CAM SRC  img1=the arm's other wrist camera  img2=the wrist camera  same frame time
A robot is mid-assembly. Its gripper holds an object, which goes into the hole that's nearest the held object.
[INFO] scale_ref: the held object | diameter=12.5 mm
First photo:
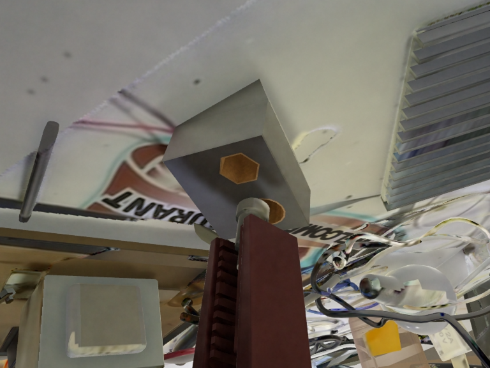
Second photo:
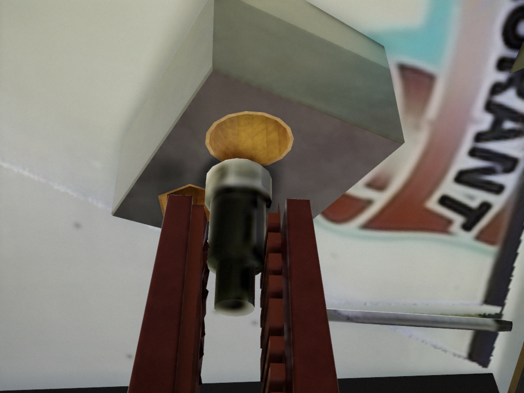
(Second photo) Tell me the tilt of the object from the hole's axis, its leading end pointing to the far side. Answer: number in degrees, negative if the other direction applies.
1
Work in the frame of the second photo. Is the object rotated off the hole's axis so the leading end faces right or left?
right
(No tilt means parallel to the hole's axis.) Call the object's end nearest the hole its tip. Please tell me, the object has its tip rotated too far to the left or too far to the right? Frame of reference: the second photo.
Too far to the right.
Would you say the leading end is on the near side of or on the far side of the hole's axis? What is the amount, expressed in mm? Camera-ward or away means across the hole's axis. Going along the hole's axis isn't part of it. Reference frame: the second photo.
far side, 6.9 mm
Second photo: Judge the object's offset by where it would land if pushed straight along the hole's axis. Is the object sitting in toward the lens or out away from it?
out
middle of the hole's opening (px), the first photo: (265,212)
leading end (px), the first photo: (253,206)
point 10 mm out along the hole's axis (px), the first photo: (262,231)
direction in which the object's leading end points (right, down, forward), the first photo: [0.10, -0.71, 0.70]
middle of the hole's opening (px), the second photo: (249,141)
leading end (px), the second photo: (239,175)
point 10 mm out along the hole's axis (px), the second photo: (250,184)
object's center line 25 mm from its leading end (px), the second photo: (234,292)
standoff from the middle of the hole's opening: 2.9 mm
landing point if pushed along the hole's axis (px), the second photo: (238,163)
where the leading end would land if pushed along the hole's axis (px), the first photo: (254,201)
